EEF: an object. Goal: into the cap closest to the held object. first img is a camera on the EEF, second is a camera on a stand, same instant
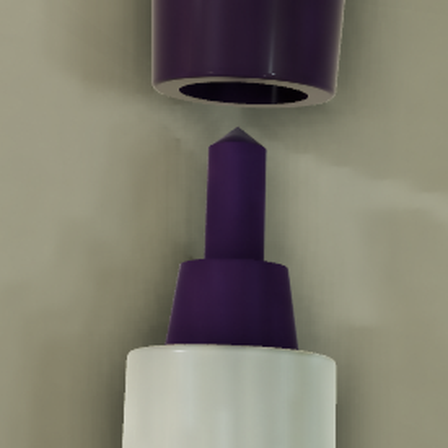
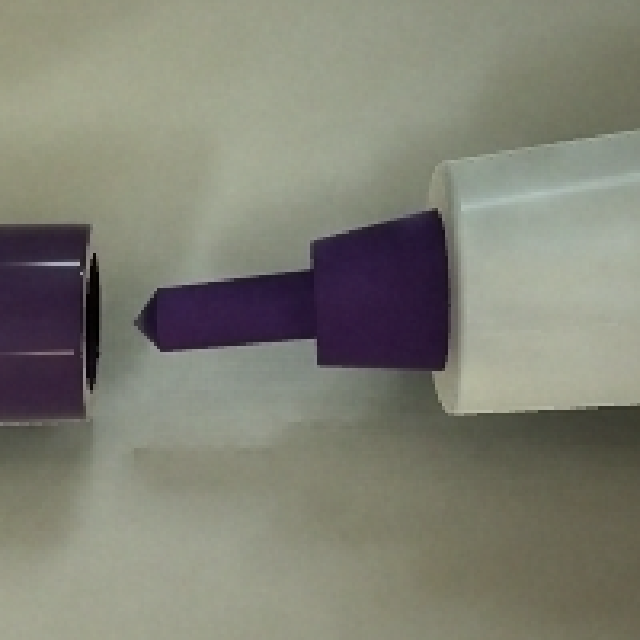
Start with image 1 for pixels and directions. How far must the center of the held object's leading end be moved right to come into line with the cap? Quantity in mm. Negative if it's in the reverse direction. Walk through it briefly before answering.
Leading end at (238, 126), cap at (243, 93)
Gap along the axis ≈ 2.9 mm
Pushed straight in, it lands at (239, 92)
Its miss has a component of 3.7 px left
Scale that way ≈ 11.55 px/mm
Offset = 3.7 / 11.55 = 0.3 mm
So: +0.3
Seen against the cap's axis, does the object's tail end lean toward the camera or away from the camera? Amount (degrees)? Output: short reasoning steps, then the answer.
If it were straight, the object would be seen about 82° from end-on
It's seen about 75° from end-on
Its tail end leans 82 - 75 = 7° toward the camera, so its leading end points away from the camera
So: toward, 7 deg
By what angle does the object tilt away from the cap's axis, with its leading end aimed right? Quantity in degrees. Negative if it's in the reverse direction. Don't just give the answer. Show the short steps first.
Leading end at (238, 126)
20 mm back along its center line: (231, 367)
If it were straight, that would be at (226, 367)
The difference has a component of 4.9 px right
At about 12.28 px/mm, that's 4.9 / 12.28 = 0.4 mm
Its tail end leans asin(0.4 / 20) = 1° that way, so its leading end points left
So: -1
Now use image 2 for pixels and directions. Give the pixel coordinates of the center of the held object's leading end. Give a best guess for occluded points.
(132, 323)
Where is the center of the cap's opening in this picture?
(93, 323)
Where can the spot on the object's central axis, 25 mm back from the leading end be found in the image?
(557, 278)
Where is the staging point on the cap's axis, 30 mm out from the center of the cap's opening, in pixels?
(587, 309)
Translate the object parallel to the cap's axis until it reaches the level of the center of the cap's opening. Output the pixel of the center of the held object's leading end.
(92, 324)
